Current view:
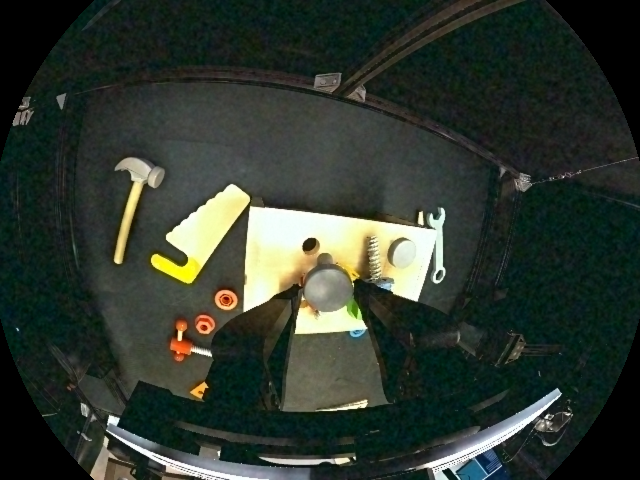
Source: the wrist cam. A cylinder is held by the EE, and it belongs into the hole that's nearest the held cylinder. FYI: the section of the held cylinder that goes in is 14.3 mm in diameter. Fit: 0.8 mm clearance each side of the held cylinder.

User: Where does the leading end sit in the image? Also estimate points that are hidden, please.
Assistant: x=324, y=260

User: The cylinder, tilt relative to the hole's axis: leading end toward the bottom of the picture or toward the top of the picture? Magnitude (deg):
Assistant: up, 1 degree

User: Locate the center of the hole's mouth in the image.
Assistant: x=311, y=246

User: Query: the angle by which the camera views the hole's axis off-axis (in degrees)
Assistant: 23 degrees

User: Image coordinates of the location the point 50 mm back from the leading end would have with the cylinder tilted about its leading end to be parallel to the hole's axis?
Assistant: x=348, y=285

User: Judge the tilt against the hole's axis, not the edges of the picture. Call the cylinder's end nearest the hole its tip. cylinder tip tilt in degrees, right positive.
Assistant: 16

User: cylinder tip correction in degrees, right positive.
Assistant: -16

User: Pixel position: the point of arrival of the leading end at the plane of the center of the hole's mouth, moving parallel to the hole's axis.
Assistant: x=321, y=255

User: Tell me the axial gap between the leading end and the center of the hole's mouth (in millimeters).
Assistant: 11.3 mm

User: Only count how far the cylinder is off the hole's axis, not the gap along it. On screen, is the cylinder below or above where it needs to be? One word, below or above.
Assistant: below

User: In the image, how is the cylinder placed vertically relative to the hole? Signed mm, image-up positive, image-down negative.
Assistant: -9.8 mm

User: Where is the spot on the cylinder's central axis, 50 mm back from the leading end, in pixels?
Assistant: x=328, y=288

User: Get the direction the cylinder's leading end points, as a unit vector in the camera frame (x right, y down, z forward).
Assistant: [-0.02, -0.30, 0.96]

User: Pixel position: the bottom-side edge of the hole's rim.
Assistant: x=311, y=255
